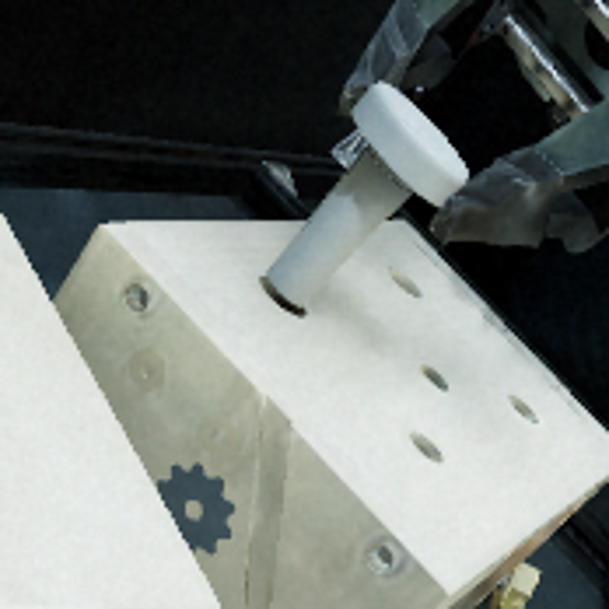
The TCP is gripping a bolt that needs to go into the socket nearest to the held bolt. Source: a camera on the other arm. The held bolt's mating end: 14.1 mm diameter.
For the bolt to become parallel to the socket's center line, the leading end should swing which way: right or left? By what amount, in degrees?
Right, 4°
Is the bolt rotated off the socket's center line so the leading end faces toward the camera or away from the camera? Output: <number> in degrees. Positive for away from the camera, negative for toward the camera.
-2
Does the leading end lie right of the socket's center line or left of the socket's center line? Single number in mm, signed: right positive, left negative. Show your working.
Leading end at (284, 288), socket at (283, 296)
Gap along the axis ≈ 2.6 mm
Pushed straight in, it lands at (279, 296)
Its miss has a component of 3.4 px left
Scale that way ≈ 3.65 px/mm
Offset = 3.4 / 3.65 = 0.9 mm
Answer: -0.9
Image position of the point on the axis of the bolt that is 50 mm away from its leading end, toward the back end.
(409, 146)
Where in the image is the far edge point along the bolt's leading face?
(289, 283)
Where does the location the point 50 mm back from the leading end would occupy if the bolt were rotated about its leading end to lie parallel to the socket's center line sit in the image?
(399, 138)
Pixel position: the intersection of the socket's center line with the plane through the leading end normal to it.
(288, 289)
